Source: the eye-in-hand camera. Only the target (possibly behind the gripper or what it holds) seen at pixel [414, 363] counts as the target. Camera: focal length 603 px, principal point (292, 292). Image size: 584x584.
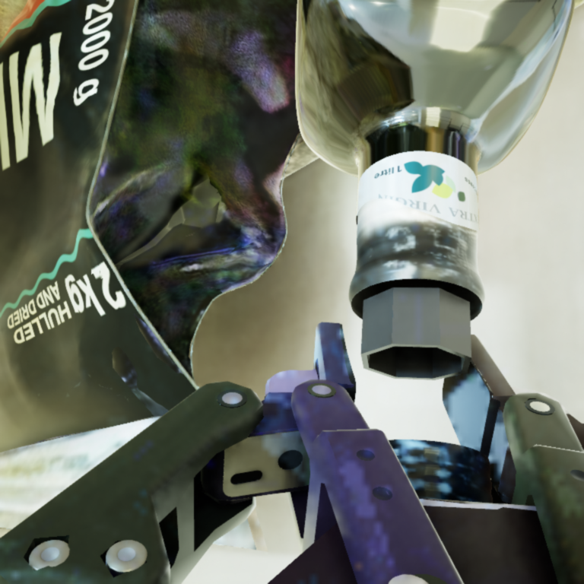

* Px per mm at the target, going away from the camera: 1.4

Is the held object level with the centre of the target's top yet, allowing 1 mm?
No
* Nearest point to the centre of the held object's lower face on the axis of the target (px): (413, 458)
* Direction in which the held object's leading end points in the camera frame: [0.09, -0.87, 0.48]

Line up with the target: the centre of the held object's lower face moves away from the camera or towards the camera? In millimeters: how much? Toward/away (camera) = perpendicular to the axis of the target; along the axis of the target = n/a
0.9 mm towards
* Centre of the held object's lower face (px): (414, 459)

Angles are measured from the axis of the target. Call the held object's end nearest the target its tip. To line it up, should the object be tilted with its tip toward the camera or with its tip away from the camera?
Tilt it 3° with its tip toward the camera.

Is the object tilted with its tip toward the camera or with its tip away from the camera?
It's tilted 3° with its tip away from the camera.
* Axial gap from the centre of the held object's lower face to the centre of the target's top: 22.3 mm
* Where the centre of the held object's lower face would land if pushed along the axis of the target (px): (415, 364)
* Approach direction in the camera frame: [0.10, -0.90, 0.42]

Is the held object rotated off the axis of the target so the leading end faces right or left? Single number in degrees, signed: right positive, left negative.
-1

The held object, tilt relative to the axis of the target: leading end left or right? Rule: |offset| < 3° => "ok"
ok
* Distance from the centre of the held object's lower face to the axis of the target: 0.9 mm
